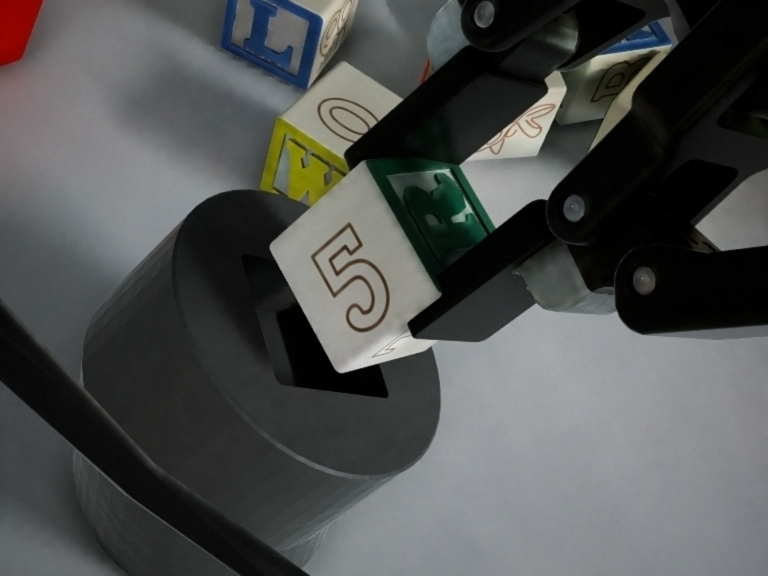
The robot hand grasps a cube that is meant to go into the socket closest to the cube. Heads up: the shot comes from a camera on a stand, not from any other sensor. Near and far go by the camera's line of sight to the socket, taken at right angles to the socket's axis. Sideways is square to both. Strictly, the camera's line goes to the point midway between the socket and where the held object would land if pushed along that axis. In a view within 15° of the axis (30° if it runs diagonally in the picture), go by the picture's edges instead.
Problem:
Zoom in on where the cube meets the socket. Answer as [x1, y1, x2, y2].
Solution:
[100, 150, 460, 510]
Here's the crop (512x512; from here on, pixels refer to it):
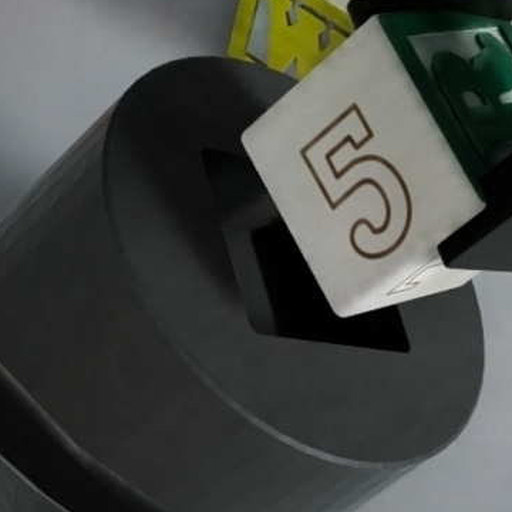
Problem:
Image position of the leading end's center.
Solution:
(352, 213)
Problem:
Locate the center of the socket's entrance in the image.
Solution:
(307, 251)
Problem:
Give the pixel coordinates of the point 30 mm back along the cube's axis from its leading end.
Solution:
(490, 102)
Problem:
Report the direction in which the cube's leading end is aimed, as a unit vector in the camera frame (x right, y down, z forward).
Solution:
[-0.64, 0.51, 0.57]
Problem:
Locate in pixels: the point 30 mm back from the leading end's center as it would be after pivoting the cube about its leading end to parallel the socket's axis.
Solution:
(488, 98)
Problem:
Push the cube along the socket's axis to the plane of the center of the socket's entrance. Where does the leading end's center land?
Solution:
(296, 260)
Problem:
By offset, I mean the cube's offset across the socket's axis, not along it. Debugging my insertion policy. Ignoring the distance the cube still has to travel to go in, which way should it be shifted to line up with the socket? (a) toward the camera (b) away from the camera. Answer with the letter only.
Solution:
b
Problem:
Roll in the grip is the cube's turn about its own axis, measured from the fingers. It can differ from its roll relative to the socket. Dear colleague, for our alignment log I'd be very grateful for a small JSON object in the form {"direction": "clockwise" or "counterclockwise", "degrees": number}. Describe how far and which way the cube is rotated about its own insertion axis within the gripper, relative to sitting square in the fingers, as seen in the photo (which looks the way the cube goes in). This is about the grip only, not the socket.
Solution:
{"direction": "counterclockwise", "degrees": 13}
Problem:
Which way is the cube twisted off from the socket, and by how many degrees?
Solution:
Counterclockwise, 18°
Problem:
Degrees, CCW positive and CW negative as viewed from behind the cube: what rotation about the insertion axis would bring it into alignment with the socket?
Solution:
-18°
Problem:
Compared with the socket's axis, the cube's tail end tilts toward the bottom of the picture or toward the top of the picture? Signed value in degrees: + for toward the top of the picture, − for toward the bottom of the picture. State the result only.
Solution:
-1
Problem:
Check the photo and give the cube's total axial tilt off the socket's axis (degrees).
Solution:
1 degree
